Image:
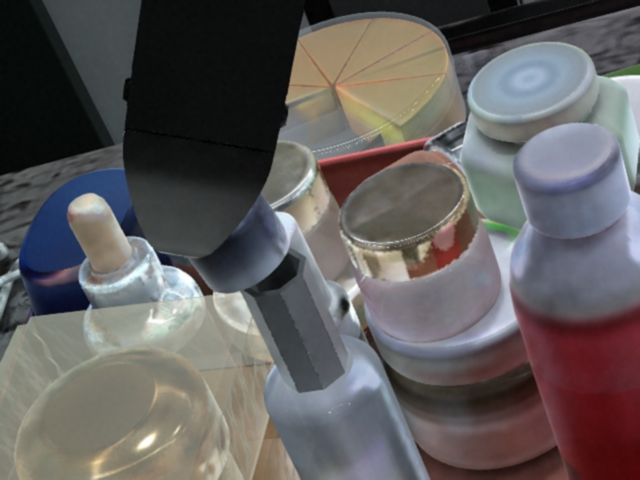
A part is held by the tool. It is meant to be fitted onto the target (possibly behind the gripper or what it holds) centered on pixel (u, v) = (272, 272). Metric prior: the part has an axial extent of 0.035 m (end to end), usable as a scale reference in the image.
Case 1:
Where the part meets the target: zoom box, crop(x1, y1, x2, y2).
crop(170, 170, 340, 340)
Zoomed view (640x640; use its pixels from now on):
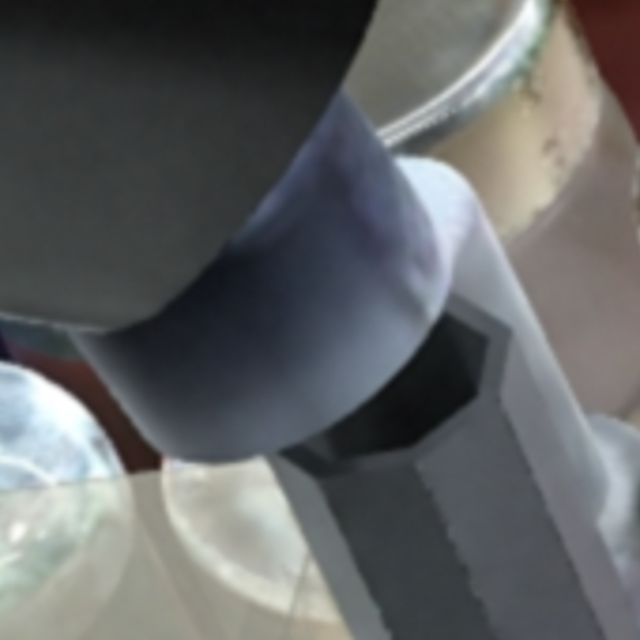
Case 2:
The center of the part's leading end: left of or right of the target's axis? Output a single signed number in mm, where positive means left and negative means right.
3.6
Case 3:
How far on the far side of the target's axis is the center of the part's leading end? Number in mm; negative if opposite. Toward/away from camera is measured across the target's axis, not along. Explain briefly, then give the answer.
Leading end at (293, 332), target at (384, 384)
Gap along the axis ≈ 8.2 mm
Pushed straight on, it lands at (341, 435)
Its miss has a component of 28.2 px closer to the camera
Scale that way ≈ 10.18 px/mm
Offset = 28.2 / 10.18 = 2.8 mm
Answer: -2.8
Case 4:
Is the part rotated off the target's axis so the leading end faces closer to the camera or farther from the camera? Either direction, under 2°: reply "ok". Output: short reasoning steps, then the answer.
Leading end at (293, 332)
10 mm back along its center line: (206, 210)
If it were straight, that would be at (232, 202)
The difference has a component of 5.7 px farther from the camera
At about 9.95 px/mm, that's 5.7 / 9.95 = 0.6 mm
Its back end leans asin(0.6 / 10) = 3° that way, so its leading end points closer to the camera
Answer: closer
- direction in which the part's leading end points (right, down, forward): [0.46, 0.70, 0.54]
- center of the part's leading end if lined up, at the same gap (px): (337, 280)
